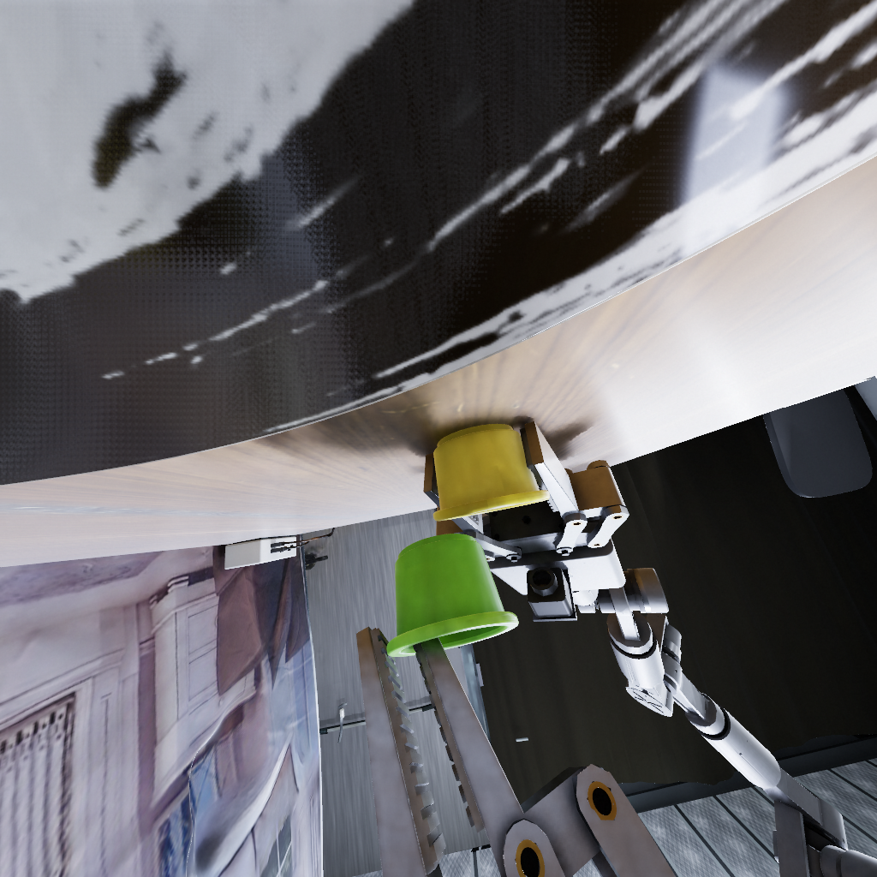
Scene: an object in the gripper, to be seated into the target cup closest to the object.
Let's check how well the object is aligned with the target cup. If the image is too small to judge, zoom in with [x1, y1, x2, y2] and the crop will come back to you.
[240, 390, 640, 790]
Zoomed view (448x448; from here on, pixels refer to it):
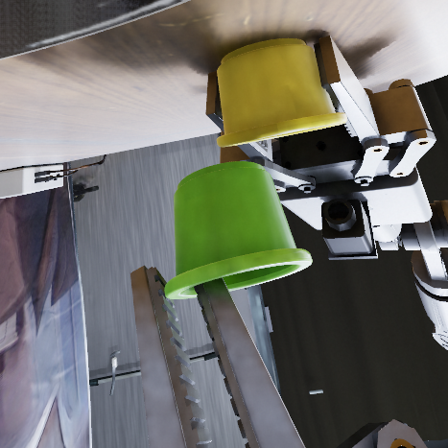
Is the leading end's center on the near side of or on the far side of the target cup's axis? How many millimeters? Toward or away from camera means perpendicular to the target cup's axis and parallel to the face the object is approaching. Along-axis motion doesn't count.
Unclear from this view: somewhere between 9 mm to the near side and 9 mm to the far side. I'd look again from closer, or from another side.
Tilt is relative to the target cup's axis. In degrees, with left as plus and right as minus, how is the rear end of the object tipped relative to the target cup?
-3°
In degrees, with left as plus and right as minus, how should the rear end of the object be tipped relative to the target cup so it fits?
+3°
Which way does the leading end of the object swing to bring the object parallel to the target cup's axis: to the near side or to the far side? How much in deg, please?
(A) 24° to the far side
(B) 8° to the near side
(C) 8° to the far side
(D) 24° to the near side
D
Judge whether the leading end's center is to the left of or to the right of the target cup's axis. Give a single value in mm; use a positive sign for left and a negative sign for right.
28
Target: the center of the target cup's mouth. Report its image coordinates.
(281, 135)
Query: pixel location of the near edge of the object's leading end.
(213, 164)
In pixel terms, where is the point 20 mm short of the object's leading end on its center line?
(232, 235)
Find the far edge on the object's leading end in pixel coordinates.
(228, 193)
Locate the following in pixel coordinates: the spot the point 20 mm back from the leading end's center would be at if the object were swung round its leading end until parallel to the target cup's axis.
(231, 234)
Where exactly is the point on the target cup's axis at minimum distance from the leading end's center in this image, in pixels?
(288, 167)
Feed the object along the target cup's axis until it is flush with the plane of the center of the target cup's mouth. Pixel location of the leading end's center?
(216, 147)
